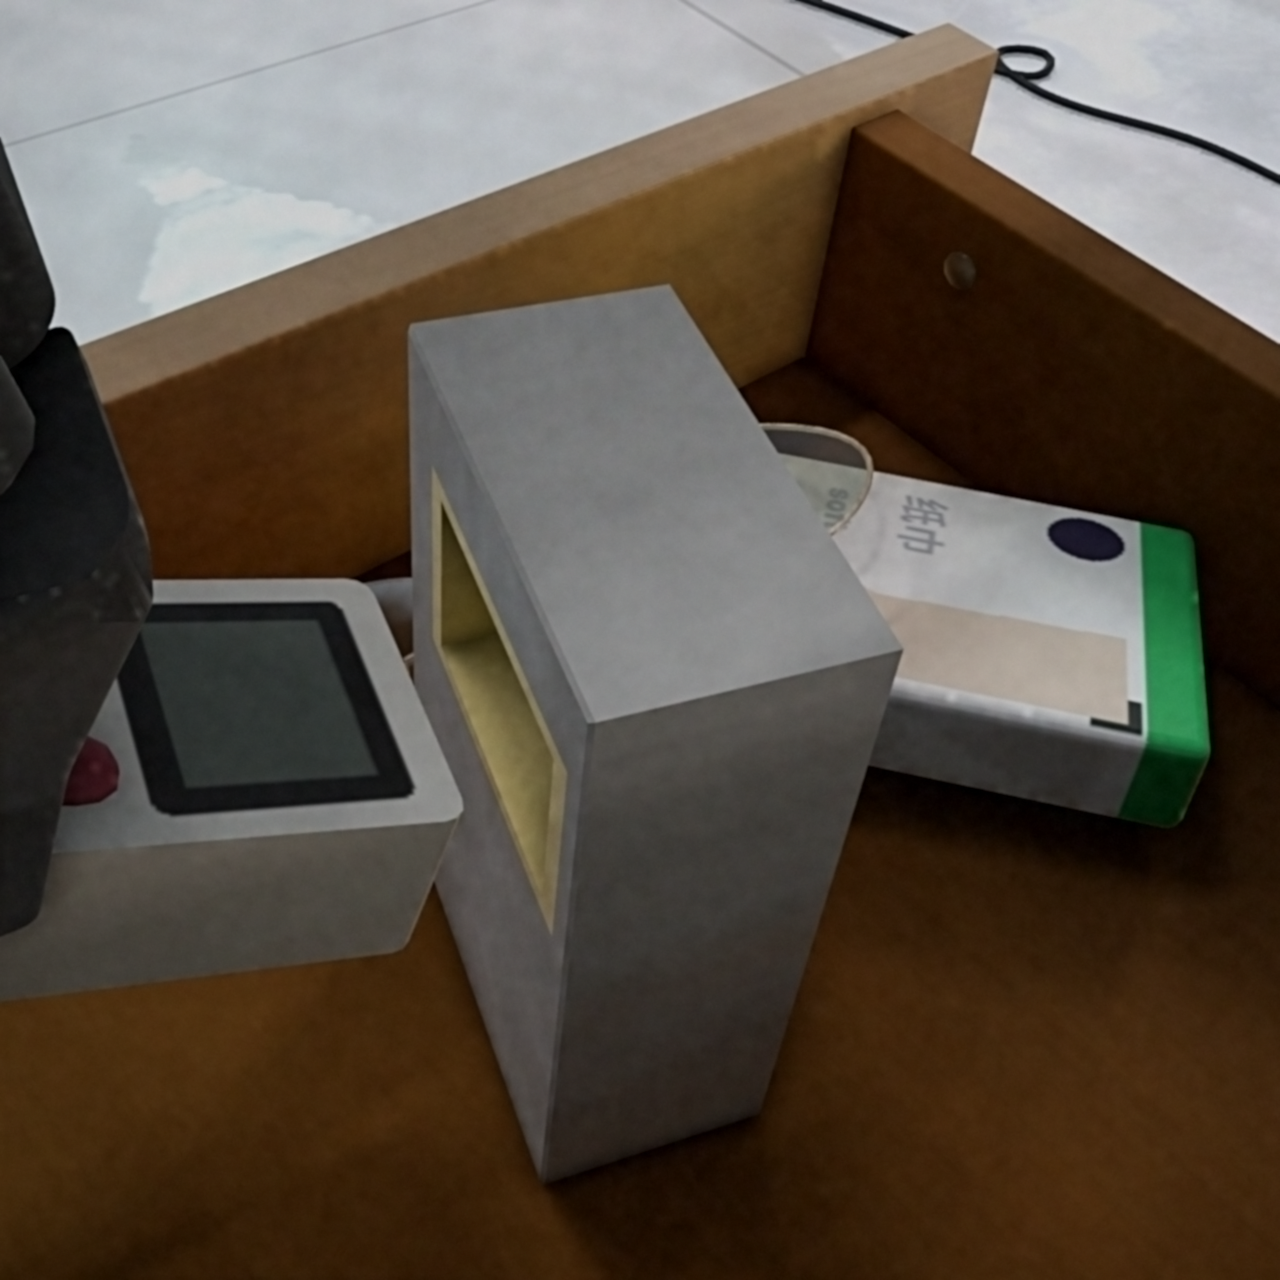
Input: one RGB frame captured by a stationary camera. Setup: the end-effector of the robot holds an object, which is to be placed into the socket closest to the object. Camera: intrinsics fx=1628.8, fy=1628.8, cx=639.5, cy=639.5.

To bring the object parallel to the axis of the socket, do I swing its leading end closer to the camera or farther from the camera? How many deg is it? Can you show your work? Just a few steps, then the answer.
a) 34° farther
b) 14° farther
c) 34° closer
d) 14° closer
If it were straight, the object would be seen about 82° from end-on
It's seen about 68° from end-on
Its back end leans 82 - 68 = 14° closer to the camera, so its leading end points farther from the camera
Final answer: d
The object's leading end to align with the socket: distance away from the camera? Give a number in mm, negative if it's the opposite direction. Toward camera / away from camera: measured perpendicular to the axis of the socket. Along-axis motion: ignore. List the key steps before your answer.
Leading end at [391, 759], socket at [490, 696]
Gap along the axis ≈ 14.5 mm
Pushed straight in, it lands at [504, 732]
Its miss has a component of 4.7 px closer to the camera
Scale that way ≈ 1.71 px/mm
Offset = 4.7 / 1.71 = 2.7 mm
Final answer: 2.7
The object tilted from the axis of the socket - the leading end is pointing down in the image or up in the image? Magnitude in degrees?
down, 9°
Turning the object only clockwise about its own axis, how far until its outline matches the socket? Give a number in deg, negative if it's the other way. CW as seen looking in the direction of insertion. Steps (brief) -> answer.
Across its leading end, its midline runs from [346, 648] to [441, 884]
Matched to the socket, that would run from [347, 645] to [440, 886]
So it's rolled about 1° counterclockwise
Final answer: 1
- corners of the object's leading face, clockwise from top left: [368, 580], [469, 816], [414, 947], [326, 712]
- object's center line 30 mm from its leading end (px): [141, 775]
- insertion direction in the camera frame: [0.93, -0.21, 0.31]
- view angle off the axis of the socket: 78°
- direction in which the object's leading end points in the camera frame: [0.86, -0.02, 0.52]
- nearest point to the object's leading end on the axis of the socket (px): [379, 721]
